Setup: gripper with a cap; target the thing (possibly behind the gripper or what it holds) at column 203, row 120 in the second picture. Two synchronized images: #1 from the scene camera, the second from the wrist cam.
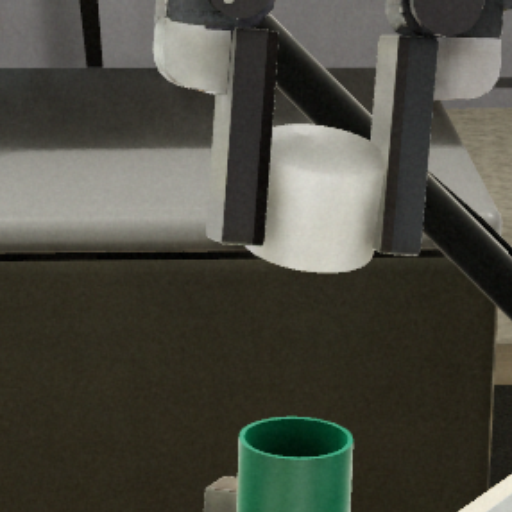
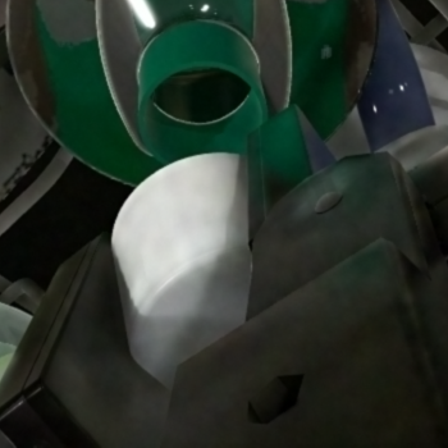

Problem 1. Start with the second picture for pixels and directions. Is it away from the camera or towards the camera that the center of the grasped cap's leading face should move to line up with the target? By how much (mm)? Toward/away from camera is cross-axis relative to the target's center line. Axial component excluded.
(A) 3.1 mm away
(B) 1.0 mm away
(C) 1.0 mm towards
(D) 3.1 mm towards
A

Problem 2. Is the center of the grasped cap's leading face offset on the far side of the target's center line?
no

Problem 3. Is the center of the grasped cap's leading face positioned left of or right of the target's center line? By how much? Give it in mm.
left, 0.4 mm
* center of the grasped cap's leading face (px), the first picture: (306, 244)
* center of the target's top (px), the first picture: (296, 437)
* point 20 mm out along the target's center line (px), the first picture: (299, 330)
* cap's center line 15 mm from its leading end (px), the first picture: (319, 165)
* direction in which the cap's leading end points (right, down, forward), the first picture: [-0.15, 0.89, 0.42]
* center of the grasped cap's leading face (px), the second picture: (209, 235)
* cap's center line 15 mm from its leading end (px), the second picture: (235, 317)
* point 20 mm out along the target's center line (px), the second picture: (209, 190)
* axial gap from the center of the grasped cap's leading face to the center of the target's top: 34.8 mm
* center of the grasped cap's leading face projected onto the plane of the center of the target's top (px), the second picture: (199, 103)
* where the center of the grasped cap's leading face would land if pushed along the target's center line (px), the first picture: (301, 431)

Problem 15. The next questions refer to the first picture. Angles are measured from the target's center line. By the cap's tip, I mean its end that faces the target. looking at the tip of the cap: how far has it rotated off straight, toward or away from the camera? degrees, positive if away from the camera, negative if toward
+5°

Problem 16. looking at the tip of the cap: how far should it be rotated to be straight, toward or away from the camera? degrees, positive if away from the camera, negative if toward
-5°
